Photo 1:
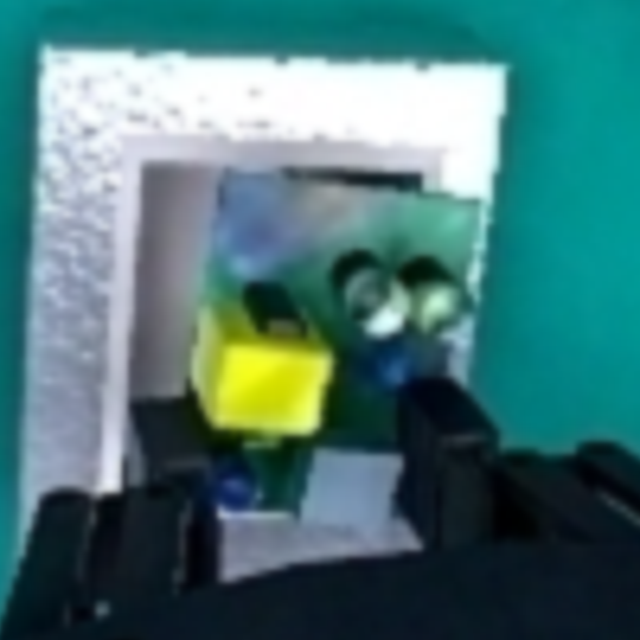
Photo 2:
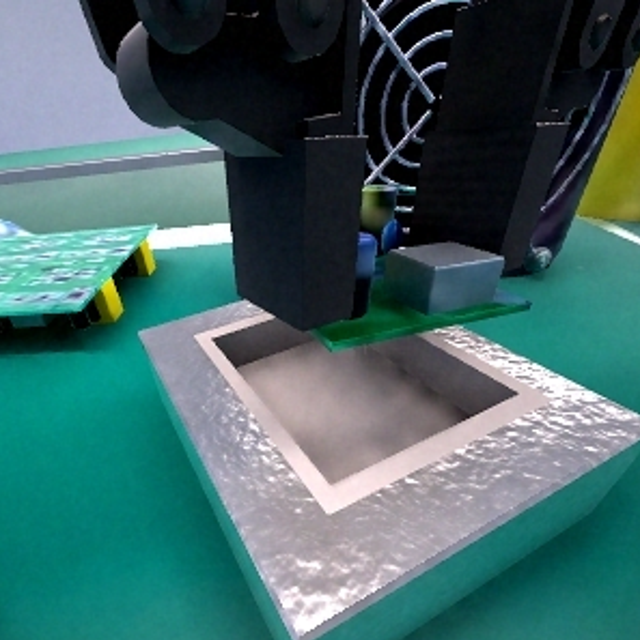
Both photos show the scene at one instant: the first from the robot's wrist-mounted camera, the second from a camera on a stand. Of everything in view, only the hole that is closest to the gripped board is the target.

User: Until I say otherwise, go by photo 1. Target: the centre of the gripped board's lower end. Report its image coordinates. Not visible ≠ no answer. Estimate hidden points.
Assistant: x=321, y=353

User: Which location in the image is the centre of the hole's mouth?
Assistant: x=268, y=337

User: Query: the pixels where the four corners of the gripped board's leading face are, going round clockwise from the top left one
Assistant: x=223, y=168, x=482, y=198, x=408, y=518, x=161, y=501

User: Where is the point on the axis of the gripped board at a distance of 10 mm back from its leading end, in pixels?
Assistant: x=339, y=382

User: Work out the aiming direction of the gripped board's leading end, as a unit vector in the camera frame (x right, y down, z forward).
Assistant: [-0.08, -0.16, 0.98]

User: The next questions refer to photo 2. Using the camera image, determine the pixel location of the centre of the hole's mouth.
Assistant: x=340, y=361

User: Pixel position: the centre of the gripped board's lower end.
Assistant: x=354, y=282

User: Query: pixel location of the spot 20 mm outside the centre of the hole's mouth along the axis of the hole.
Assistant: x=345, y=266

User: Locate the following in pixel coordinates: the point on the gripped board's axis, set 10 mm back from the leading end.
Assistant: x=360, y=227

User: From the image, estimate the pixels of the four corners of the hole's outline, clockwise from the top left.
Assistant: x=210, y=338, x=346, y=295, x=519, y=393, x=330, y=485

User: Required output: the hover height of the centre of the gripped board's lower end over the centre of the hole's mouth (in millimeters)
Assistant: 14

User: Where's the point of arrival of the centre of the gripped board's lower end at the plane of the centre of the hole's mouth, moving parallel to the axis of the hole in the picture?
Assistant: x=350, y=345

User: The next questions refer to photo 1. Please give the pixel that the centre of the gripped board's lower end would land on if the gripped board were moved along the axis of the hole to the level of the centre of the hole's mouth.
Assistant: x=307, y=312

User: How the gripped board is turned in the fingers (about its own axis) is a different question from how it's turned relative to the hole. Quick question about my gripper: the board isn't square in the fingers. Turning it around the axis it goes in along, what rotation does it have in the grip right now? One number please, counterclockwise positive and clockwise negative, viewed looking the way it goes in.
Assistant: -10.1°

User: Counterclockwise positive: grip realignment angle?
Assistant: +10.1°

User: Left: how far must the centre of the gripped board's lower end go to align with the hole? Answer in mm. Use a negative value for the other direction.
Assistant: 6

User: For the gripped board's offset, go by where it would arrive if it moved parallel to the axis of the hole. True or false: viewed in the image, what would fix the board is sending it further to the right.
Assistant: False

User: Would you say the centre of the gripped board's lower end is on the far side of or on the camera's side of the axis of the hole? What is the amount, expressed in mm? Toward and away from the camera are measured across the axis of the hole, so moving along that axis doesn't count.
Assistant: 2 mm to the camera's side

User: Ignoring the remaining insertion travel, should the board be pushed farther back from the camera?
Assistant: Yes.

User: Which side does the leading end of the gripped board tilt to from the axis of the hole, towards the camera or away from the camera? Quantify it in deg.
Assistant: 0.4° away

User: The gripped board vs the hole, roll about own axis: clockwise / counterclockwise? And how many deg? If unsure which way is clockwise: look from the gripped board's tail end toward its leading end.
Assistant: 6.0° clockwise

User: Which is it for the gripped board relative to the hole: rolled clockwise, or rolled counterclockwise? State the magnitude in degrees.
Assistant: 6.0° clockwise

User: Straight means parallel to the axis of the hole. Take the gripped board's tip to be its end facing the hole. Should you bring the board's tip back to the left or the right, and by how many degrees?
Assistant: The right, 5.5°

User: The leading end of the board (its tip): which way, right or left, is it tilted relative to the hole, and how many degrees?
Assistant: Left, 5.5°

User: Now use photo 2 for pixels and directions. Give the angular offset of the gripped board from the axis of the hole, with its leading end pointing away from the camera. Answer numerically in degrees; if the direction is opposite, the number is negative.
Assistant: -4.9
